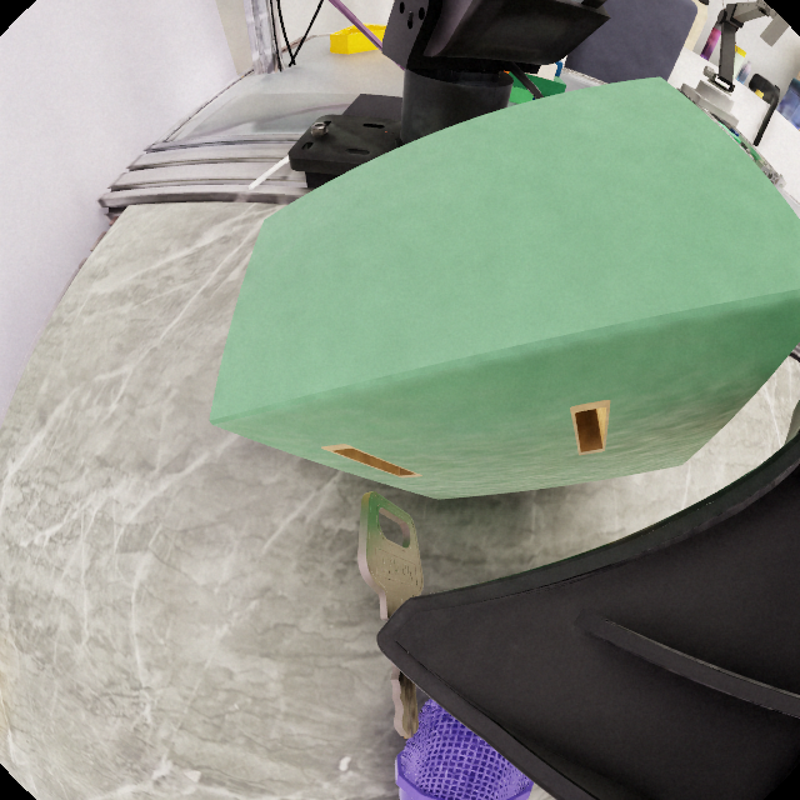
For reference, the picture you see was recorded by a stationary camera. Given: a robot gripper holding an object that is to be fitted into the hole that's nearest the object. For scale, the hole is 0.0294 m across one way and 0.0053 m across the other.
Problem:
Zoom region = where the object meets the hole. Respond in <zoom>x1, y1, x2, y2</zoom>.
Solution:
<zoom>130, 360, 570, 800</zoom>
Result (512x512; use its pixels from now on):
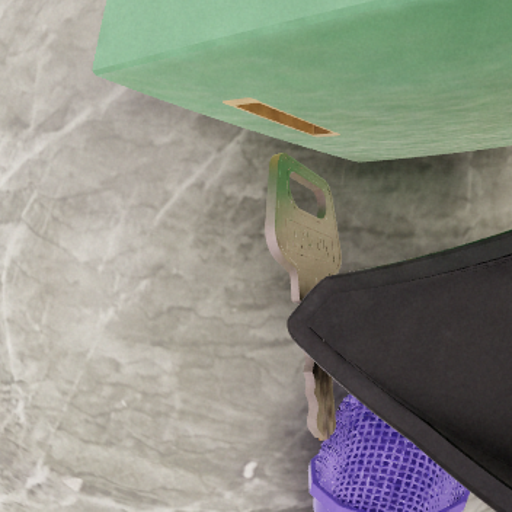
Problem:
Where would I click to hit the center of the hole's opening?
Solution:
(289, 121)
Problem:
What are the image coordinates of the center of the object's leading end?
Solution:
(302, 168)
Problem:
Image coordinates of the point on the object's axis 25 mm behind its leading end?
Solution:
(311, 295)
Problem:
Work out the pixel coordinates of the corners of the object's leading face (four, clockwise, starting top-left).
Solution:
(269, 150), (279, 147), (330, 182), (321, 184)
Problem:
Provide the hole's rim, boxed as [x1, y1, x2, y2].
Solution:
[233, 102, 333, 134]
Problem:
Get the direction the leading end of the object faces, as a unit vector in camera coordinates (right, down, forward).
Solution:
[-0.07, -0.77, 0.63]
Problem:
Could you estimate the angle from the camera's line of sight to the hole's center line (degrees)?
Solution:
77°
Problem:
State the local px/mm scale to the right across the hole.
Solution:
5.0
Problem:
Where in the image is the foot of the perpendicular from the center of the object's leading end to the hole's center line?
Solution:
(288, 168)
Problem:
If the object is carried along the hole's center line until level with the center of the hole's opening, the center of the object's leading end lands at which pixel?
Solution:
(303, 120)
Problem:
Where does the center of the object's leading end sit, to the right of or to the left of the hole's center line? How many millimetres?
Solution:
right, 2.7 mm
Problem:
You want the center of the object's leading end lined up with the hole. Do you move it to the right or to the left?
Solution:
left
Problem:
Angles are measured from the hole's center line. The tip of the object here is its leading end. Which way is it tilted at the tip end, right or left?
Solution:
left
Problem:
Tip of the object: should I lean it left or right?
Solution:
Right.
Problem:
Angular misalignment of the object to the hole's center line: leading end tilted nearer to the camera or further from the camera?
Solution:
further
